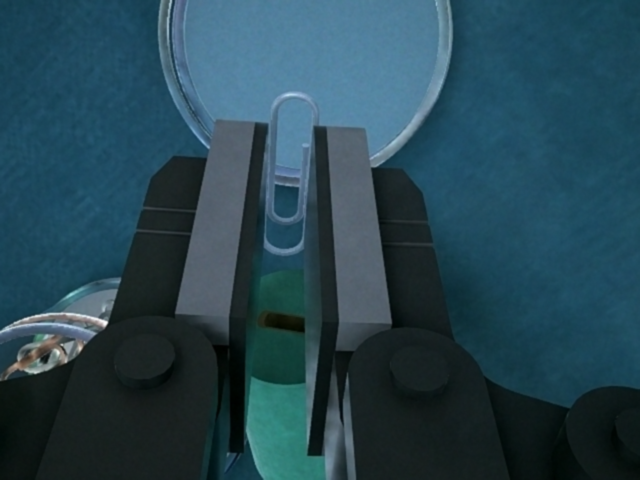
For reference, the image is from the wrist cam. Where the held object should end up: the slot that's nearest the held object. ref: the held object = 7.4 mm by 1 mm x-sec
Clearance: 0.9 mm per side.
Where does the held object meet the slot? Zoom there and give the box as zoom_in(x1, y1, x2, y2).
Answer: zoom_in(90, 40, 470, 420)
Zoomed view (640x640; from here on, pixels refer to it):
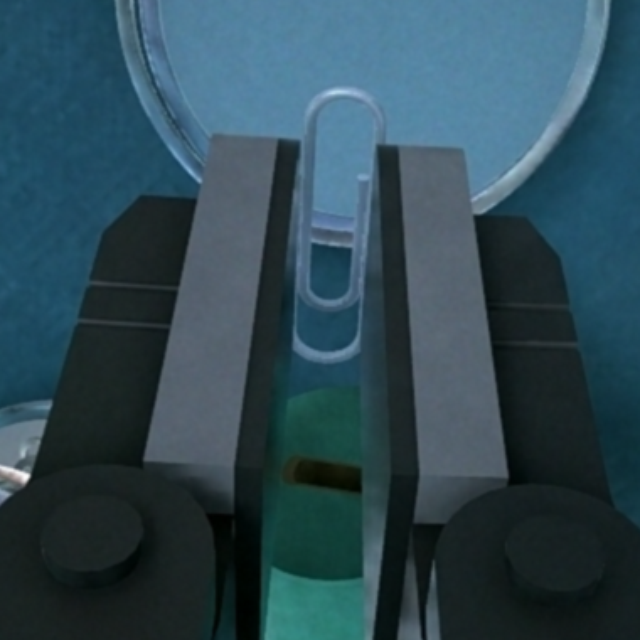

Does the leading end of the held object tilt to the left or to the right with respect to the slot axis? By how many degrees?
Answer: 8.9° left

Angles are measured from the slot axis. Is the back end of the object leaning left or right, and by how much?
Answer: Right, 8.9°

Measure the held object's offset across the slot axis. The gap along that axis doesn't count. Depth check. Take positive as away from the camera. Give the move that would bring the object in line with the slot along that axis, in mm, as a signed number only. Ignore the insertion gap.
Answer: -4.2

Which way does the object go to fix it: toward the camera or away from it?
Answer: Toward the camera, 4.2 mm.

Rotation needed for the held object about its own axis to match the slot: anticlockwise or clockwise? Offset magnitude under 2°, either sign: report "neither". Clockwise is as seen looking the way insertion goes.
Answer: Clockwise

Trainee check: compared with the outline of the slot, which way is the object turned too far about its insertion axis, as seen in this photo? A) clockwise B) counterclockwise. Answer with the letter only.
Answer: B

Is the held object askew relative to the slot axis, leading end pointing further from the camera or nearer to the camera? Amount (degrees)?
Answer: 5.2° nearer

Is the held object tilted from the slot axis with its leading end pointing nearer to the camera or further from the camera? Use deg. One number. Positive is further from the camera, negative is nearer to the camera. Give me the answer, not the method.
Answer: -5.2

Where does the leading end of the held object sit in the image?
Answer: (324, 361)

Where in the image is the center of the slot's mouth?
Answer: (340, 477)

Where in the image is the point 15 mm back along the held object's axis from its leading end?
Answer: (332, 226)

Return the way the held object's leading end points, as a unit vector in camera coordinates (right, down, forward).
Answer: [-0.07, 0.75, 0.65]

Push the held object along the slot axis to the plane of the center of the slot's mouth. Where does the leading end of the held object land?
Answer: (337, 442)

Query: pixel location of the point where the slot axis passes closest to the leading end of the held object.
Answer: (328, 397)
